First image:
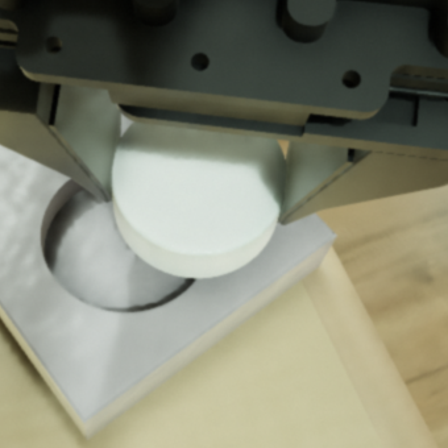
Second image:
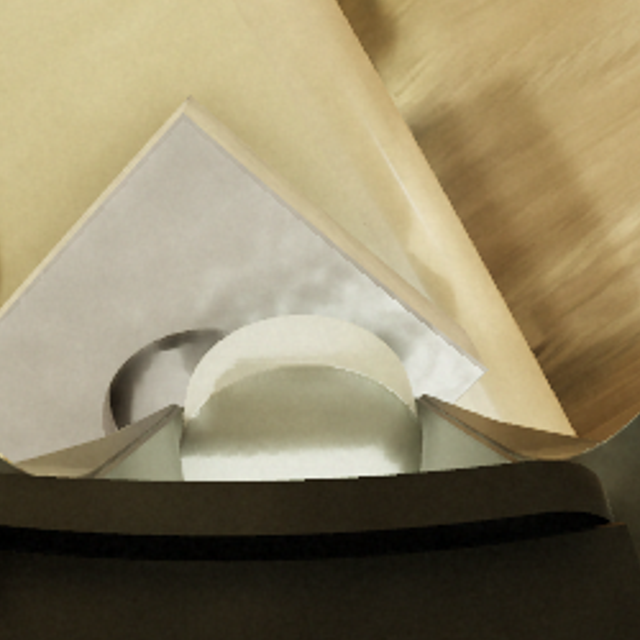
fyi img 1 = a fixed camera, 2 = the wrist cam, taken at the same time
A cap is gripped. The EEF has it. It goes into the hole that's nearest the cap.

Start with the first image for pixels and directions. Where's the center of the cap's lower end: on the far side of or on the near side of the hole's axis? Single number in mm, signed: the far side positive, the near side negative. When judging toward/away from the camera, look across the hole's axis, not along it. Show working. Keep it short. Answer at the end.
The first image: leading end at (196, 200), hole at (126, 232)
The second image: leading end at (299, 410), hole at (213, 427)
Let g be the gap along the axis, d the offset away from the first image's camera, and s the offset to the right in the first image
s ≈ 18.0 mm
In the first image it looks 8.8 mm out along the axis: 0.46 g + 0.89 d - 0.09 s = 8.8
In the second image it looks -4.4 mm out along the axis: 0.53 g - 0.83 d - 0.14 s = -4.4
Solving: g = 8.2 mm, d = 7.5 mm
So: +7.5

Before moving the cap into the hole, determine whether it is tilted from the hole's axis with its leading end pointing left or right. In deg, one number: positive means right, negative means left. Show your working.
Leading end at (196, 200)
10 mm back along its center line: (197, 184)
If it were straight, that would be at (199, 181)
The difference has a component of 1.5 px left
At about 3.91 px/mm, that's 1.5 / 3.91 = 0.4 mm
Its rear end leans asin(0.4 / 10) = 2° that way, so its leading end points right
So: +2

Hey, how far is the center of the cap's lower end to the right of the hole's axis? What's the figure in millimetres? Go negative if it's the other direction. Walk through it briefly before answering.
Leading end at (196, 200), hole at (126, 232)
Gap along the axis ≈ 8.3 mm
Pushed straight in, it lands at (193, 215)
Its miss has a component of 65.1 px right
Scale that way ≈ 3.62 px/mm
Offset = 65.1 / 3.62 = 18.0 mm
So: +18.0

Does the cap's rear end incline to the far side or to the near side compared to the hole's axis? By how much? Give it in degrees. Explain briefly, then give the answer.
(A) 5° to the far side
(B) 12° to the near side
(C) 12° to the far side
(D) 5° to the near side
Leading end at (196, 200)
10 mm back along its center line: (197, 184)
If it were straight, that would be at (199, 181)
The difference has a component of 3.0 px to the near side
At about 3.34 px/mm, that's 3.0 / 3.34 = 0.9 mm
Its rear end leans asin(0.9 / 10) = 5° that way, so its leading end points to the far side
So: D
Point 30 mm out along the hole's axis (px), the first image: (126, 174)
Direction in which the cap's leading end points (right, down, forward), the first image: [0.01, 0.39, 0.92]
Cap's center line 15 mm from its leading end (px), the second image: (302, 457)
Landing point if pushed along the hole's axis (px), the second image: (297, 389)

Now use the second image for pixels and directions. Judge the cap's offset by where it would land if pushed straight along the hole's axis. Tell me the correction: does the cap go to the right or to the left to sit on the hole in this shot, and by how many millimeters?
To the left, 17.3 millimeters

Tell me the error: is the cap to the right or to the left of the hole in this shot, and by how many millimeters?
To the right, 17.3 millimeters
